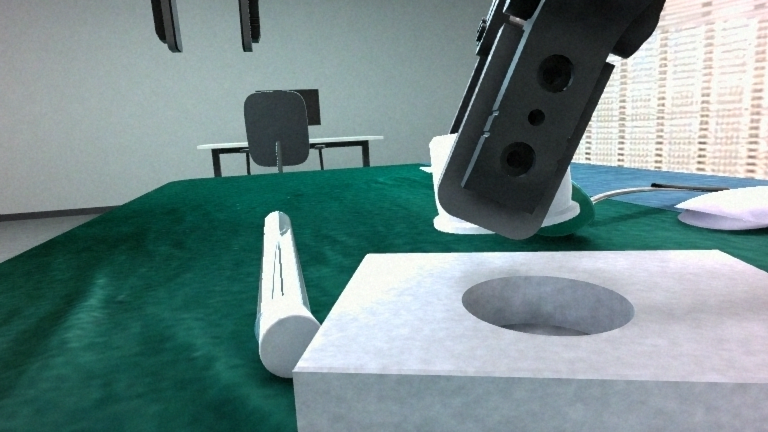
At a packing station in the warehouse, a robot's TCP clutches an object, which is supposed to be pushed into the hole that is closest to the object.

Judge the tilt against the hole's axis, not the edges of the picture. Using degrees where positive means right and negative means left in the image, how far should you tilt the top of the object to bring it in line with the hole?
6°
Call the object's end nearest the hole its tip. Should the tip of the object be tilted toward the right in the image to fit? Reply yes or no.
no
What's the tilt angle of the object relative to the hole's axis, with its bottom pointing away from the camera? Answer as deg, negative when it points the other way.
0
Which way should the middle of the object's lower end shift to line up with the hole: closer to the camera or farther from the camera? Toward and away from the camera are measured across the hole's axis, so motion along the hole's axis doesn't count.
Closer
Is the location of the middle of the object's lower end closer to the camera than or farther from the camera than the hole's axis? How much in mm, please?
Farther, 13 mm
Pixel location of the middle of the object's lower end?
(504, 217)
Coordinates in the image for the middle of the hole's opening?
(543, 300)
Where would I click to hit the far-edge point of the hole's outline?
(540, 275)
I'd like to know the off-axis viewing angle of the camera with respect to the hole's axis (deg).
69 degrees
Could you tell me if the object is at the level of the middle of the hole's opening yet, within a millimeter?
No
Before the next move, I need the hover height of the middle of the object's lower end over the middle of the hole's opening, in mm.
16 mm
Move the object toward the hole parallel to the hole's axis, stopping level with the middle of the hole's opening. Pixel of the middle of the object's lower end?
(504, 279)
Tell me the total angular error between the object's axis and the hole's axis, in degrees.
6 degrees
